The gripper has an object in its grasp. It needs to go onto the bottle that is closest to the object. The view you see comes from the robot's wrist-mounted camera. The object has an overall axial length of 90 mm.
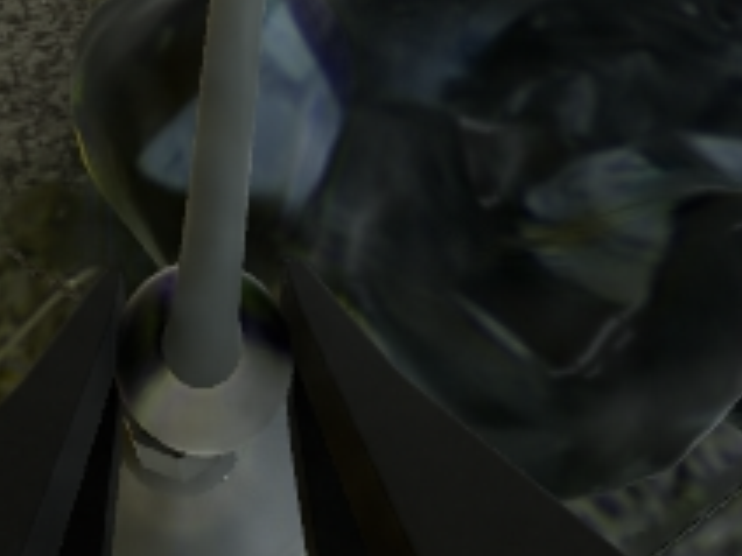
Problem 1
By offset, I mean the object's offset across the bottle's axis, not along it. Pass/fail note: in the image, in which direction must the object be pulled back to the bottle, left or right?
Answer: Left
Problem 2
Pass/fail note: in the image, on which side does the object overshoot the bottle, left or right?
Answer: Right
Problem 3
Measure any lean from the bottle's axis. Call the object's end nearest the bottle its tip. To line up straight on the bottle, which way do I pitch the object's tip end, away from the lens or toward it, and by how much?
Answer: Toward the lens, 14°
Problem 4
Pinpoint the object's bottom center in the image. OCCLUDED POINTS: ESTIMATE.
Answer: (204, 367)
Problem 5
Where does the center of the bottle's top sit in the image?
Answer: (176, 395)
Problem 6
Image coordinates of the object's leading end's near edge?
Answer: (214, 455)
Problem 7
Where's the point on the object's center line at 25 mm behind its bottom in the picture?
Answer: (202, 343)
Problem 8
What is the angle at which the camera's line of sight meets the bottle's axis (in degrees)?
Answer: 19
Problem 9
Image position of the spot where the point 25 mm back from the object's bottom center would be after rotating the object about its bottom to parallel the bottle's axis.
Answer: (200, 297)
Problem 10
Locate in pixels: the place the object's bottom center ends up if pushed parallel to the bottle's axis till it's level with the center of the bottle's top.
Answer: (205, 392)
